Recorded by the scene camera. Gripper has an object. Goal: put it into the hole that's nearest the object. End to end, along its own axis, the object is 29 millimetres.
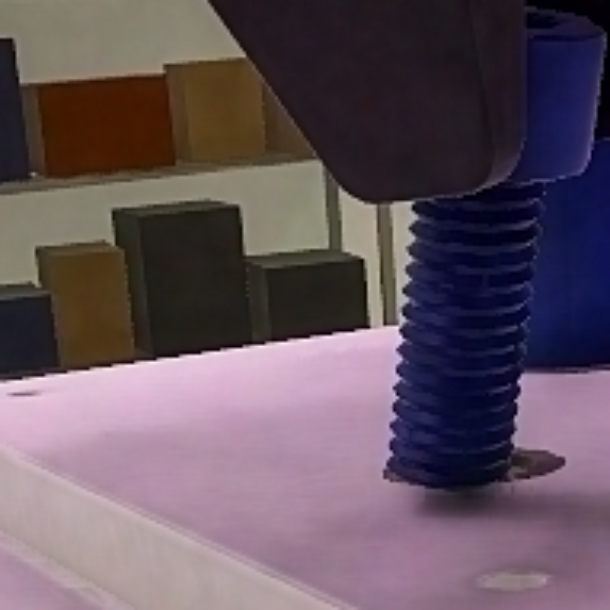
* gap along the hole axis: 1.8 mm
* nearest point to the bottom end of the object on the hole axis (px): (472, 440)
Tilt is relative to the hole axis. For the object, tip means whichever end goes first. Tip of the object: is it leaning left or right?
Left.
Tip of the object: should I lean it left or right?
Right.
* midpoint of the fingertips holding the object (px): (504, 165)
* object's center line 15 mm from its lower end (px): (474, 245)
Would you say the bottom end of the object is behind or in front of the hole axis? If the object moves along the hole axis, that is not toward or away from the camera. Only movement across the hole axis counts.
in front
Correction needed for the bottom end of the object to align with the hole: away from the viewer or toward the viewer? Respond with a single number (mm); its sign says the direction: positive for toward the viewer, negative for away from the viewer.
-9.8
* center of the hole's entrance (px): (473, 466)
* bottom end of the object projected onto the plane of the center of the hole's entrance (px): (449, 497)
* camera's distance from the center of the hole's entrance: 14.6 cm
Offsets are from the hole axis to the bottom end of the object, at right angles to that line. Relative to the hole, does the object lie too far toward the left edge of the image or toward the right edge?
It lies too far toward the left edge.
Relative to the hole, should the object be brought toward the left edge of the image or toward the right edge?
It should be brought toward the right edge.
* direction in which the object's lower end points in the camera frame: [-0.09, 0.86, 0.51]
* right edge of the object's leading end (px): (510, 476)
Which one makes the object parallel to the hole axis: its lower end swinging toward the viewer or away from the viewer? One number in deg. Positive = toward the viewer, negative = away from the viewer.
+9
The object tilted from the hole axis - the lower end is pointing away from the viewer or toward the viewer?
away
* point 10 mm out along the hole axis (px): (466, 323)
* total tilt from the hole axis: 13 degrees
